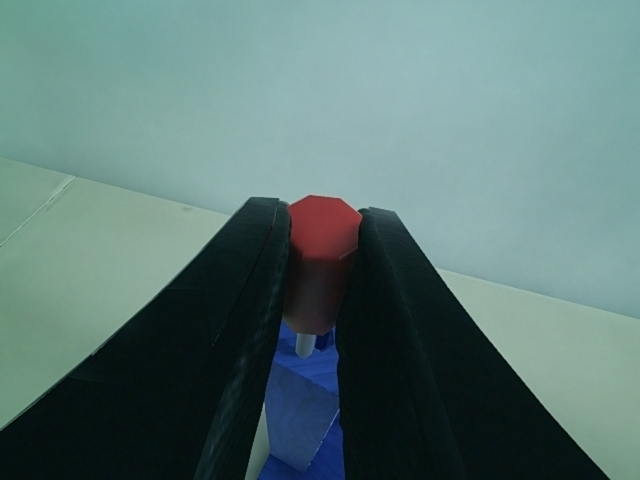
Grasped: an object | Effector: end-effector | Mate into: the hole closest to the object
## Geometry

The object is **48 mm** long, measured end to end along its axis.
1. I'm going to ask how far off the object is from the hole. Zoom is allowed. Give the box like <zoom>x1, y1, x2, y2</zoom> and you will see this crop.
<zoom>260, 270, 390, 400</zoom>
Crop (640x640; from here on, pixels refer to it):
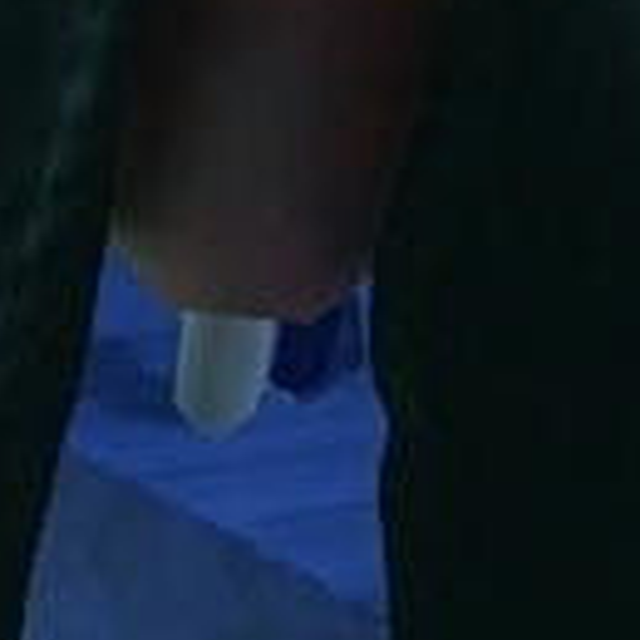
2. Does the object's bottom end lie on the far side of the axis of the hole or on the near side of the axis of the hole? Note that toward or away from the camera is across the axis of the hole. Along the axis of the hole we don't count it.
Near side
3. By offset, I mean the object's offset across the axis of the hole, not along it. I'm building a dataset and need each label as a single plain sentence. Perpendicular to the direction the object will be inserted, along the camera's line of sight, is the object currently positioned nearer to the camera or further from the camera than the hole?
It is positioned nearer to the camera.
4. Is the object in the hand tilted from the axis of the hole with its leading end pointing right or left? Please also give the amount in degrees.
0 deg
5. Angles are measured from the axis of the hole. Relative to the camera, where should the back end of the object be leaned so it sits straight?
Toward the camera
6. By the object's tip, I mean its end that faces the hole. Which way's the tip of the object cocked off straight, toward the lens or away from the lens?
Toward
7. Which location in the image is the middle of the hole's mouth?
[296, 332]
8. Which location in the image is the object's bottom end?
[212, 414]
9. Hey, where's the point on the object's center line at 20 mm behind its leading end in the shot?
[242, 224]
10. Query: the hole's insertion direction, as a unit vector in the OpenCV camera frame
[-0.09, 0.62, 0.78]
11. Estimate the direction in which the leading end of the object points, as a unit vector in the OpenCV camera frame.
[-0.10, 0.64, 0.76]
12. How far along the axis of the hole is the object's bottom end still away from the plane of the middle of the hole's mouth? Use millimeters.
1.1 mm
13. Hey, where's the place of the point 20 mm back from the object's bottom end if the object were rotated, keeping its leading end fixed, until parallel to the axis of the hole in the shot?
[239, 235]
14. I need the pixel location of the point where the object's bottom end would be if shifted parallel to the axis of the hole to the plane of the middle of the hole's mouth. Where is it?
[211, 422]
